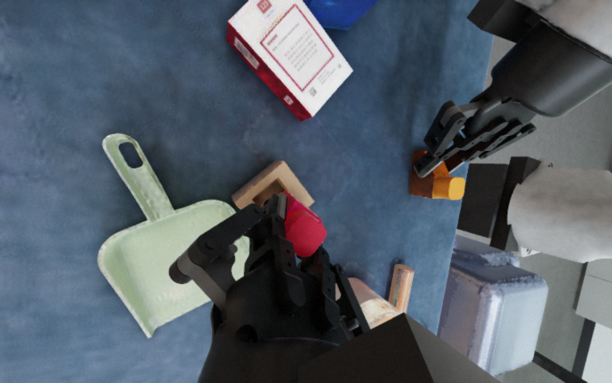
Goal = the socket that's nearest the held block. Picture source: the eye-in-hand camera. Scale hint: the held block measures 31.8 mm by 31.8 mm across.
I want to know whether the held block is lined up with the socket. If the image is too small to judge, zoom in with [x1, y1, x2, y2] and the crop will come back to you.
[210, 150, 340, 280]
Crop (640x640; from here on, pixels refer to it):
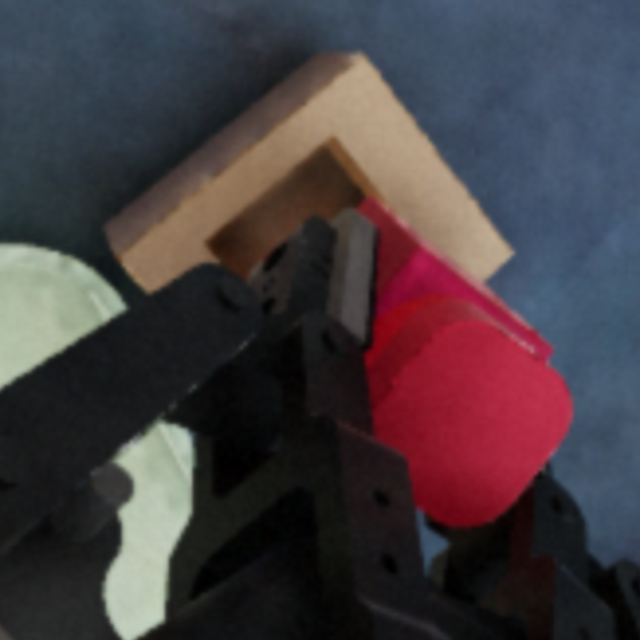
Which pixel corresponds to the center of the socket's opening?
(321, 249)
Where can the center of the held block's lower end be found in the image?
(378, 303)
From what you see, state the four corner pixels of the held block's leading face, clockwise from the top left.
(368, 193), (486, 285), (387, 408), (264, 322)
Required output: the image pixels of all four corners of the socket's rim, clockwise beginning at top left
(202, 242), (333, 134), (430, 256), (308, 363)
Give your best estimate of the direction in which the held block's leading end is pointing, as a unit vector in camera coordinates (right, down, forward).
[-0.30, -0.23, 0.93]
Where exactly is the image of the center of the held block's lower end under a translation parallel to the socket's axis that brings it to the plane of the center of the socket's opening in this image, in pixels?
(370, 297)
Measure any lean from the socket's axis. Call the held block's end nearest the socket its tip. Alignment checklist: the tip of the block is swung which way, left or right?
right
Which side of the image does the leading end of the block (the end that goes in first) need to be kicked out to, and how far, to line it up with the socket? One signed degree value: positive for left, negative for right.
3.8°
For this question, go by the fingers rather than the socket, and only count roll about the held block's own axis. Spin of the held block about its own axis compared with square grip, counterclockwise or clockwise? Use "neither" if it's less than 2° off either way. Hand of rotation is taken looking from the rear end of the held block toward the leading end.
neither
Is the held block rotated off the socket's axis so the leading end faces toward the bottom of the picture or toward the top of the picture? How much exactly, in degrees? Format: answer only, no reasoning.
up, 5.2°
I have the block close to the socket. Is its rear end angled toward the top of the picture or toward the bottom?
Bottom
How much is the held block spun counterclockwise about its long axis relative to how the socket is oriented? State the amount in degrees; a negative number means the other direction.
12.9
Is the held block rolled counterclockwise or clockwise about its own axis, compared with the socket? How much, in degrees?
counterclockwise, 12.9°
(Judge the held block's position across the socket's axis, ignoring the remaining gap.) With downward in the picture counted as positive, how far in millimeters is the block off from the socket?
+10.5 mm
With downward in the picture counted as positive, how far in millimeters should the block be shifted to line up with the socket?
-10.5 mm
